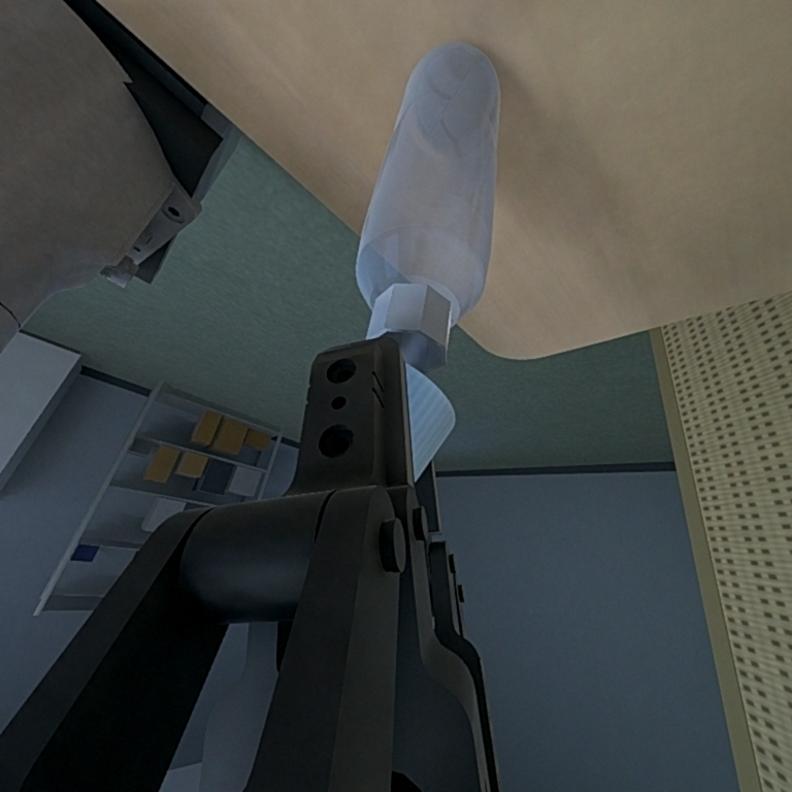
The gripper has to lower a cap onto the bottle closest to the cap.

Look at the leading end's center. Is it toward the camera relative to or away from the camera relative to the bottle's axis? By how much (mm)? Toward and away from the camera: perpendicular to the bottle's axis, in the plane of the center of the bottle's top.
6.4 mm toward
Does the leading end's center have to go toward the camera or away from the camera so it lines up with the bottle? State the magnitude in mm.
6.4 mm away
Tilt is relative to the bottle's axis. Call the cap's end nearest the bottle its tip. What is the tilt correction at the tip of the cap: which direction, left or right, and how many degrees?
Left, 25°
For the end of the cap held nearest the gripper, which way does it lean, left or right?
left
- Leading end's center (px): (406, 392)
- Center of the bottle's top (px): (406, 353)
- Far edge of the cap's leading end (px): (403, 412)
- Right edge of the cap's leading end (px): (455, 423)
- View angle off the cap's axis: 68°
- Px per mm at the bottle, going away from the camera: 1.6
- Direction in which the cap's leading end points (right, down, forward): [0.56, -0.75, 0.35]
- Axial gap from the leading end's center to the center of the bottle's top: 17.4 mm
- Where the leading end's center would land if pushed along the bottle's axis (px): (414, 344)
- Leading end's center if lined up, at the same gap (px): (397, 399)
